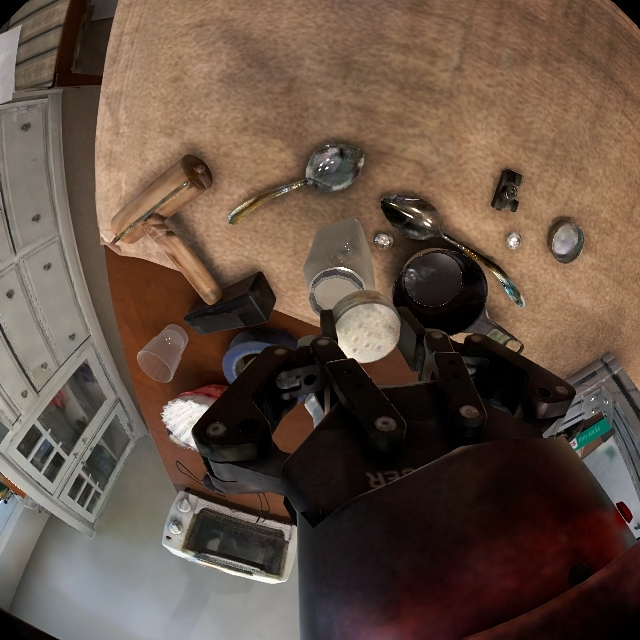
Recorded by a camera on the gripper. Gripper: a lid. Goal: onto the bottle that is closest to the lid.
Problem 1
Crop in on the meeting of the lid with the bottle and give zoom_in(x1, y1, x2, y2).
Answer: zoom_in(260, 210, 470, 420)
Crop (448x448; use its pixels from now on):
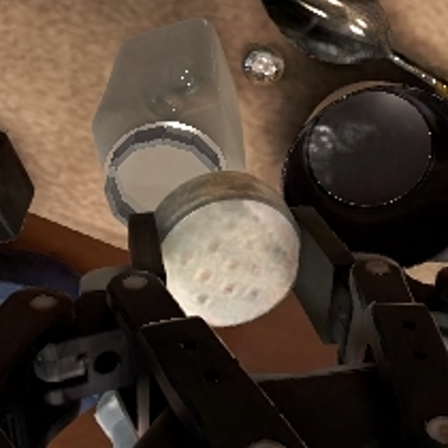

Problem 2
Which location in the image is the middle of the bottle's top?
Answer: (163, 192)

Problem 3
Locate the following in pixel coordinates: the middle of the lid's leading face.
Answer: (218, 235)

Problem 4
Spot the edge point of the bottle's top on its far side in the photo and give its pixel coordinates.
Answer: (161, 241)

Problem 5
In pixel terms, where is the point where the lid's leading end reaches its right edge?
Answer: (289, 234)

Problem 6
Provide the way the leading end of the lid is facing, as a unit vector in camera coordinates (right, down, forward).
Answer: [-0.06, -0.50, 0.86]

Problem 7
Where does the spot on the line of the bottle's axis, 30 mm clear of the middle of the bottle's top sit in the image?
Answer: (155, 252)

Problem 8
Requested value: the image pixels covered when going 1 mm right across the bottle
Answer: 3.4

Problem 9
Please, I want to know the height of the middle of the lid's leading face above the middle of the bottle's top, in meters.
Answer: 0.0146 m

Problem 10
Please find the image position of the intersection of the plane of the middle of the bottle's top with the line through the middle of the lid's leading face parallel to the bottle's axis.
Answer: (219, 207)

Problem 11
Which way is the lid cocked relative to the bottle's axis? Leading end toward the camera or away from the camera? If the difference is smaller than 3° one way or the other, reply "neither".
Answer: Away

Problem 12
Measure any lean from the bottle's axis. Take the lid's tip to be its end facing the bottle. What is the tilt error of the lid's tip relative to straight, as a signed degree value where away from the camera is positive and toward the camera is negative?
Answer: +5°

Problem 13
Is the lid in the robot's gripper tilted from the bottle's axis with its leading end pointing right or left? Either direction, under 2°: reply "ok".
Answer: Left

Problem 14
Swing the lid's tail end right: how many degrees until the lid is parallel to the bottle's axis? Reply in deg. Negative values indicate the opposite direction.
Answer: -10

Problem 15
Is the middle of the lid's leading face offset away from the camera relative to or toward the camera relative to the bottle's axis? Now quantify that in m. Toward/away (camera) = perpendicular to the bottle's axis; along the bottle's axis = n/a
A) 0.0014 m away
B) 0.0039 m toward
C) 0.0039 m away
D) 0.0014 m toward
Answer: C

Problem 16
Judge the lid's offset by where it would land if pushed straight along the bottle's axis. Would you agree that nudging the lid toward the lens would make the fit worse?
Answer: No
